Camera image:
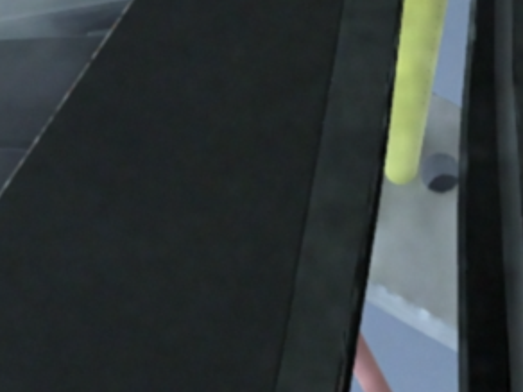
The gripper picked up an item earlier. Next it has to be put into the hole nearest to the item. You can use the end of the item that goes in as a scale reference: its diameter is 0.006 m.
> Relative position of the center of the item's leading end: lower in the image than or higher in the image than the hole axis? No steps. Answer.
higher
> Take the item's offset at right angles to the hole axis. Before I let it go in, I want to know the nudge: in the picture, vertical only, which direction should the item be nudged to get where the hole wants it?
Down
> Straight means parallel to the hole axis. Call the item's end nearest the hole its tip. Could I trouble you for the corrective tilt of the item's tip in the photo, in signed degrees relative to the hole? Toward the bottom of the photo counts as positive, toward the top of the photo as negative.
+3°
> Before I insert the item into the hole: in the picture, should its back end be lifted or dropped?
Lifted
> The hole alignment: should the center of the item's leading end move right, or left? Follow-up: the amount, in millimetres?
right, 7 mm
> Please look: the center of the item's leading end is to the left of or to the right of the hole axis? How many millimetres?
left, 7 mm
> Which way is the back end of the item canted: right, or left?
It's canted right.
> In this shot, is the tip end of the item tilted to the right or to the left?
It's tilted to the left.
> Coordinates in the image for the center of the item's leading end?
(400, 167)
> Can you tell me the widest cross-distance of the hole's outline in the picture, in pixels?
41 px
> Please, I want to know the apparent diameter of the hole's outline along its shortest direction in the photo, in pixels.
39 px
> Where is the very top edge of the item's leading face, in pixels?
(400, 150)
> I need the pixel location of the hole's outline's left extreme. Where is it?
(420, 173)
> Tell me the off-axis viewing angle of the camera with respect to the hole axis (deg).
14 deg
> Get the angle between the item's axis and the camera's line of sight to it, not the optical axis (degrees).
11 deg
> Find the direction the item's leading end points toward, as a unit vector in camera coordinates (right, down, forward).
[0.03, 0.34, 0.94]
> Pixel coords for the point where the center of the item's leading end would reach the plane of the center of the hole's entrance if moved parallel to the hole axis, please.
(401, 170)
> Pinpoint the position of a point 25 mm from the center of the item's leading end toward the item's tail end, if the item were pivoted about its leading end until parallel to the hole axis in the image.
(388, 131)
